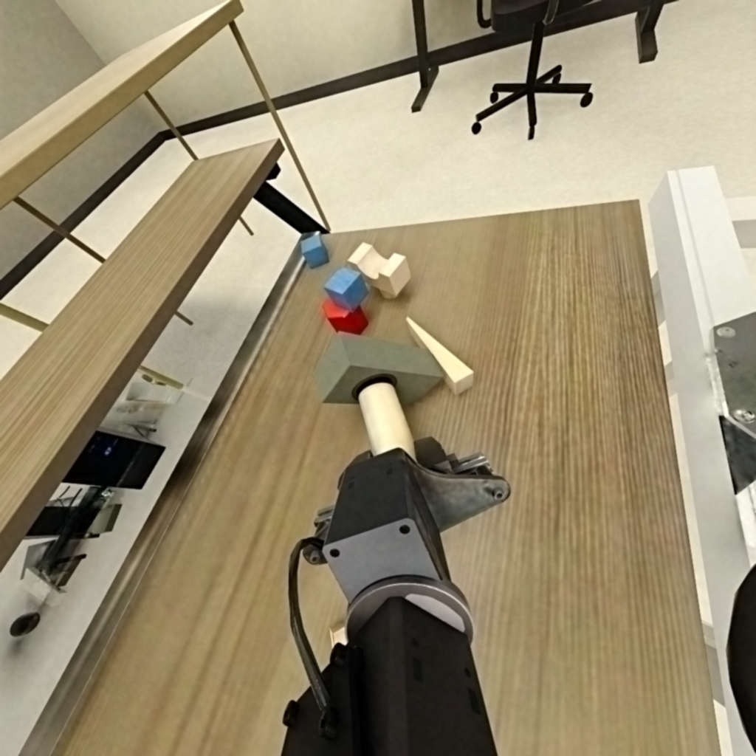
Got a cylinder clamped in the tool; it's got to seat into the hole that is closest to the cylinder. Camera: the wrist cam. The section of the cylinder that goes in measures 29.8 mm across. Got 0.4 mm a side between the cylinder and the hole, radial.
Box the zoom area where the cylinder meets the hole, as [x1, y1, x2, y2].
[320, 340, 440, 460]
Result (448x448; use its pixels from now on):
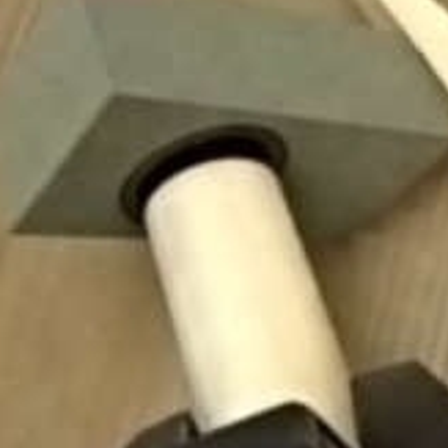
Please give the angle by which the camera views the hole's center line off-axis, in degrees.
61 deg
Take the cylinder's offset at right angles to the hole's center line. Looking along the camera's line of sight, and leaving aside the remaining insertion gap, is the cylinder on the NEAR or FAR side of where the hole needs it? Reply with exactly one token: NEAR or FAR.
FAR
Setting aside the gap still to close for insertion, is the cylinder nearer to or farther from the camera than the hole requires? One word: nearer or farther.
farther
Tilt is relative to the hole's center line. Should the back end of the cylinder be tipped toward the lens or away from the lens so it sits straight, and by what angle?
Away from the lens, 2°
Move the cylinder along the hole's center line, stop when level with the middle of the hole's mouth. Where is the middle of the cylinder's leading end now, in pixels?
(207, 186)
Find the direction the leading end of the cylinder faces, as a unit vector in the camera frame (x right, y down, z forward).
[-0.26, -0.80, 0.54]
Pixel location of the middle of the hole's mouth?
(205, 179)
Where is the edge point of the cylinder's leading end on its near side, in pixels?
(198, 162)
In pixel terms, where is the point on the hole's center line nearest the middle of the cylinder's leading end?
(209, 190)
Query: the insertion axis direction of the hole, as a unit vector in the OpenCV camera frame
[-0.31, -0.80, 0.51]
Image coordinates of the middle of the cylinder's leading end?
(211, 197)
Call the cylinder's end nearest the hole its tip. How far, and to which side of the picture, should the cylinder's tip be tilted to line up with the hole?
2° to the left
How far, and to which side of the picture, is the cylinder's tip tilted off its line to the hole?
2° to the right
